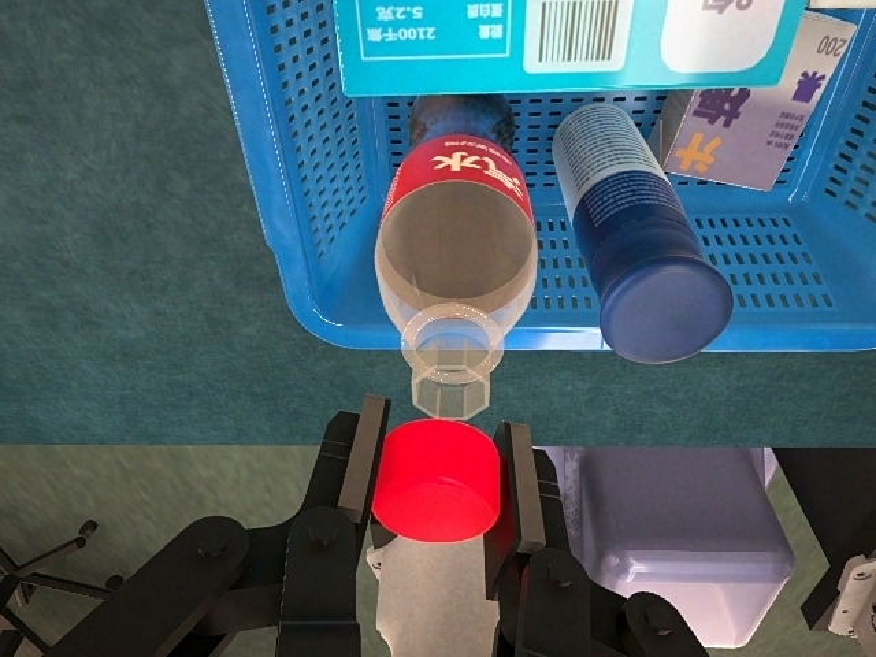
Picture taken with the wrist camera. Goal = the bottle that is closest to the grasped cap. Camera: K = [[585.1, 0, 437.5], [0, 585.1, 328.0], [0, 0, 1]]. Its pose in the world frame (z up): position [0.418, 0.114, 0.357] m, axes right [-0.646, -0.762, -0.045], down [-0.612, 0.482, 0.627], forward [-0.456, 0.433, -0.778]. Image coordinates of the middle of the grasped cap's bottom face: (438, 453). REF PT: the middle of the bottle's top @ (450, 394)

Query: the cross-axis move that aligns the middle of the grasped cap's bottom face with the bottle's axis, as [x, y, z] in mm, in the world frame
[-6.7, 2.7, 0.0]

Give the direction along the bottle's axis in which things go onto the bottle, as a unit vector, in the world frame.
[0.00, 0.00, -1.00]

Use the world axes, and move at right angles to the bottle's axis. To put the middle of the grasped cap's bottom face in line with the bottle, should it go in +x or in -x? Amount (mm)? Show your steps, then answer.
Move right ≈ 2.4 mm, along [-0.66, -0.75, 0.00]
Move away from the camera ≈ 6.8 mm, along [-0.75, 0.66, 0.00]
x: 2.4 × -0.66 + 6.8 × -0.75 = -6.7 mm
Final answer: -x, 6.7 mm

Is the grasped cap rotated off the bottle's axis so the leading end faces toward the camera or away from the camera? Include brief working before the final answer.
Leading end at (438, 453)
10 mm back along its center line: (436, 489)
If it were straight, that would be at (437, 487)
The difference has a component of 1.9 px away from the camera
At about 2.6 px/mm, that's 1.9 / 2.6 = 0.7 mm
Its rear end leans asin(0.7 / 10) = 4° that way, so its leading end points toward the camera
Final answer: Toward

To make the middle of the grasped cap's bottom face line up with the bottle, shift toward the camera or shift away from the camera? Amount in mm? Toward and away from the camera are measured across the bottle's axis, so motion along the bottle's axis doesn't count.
Away, 6.8 mm

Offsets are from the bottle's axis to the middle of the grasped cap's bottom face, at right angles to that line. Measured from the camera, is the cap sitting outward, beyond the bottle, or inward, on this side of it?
Inward
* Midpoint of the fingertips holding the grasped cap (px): (438, 452)
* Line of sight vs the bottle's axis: 45°
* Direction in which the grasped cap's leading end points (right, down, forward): [0.06, -0.68, 0.73]
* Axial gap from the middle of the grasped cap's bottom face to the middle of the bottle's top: 27.3 mm
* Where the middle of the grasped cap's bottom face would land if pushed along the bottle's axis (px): (443, 376)
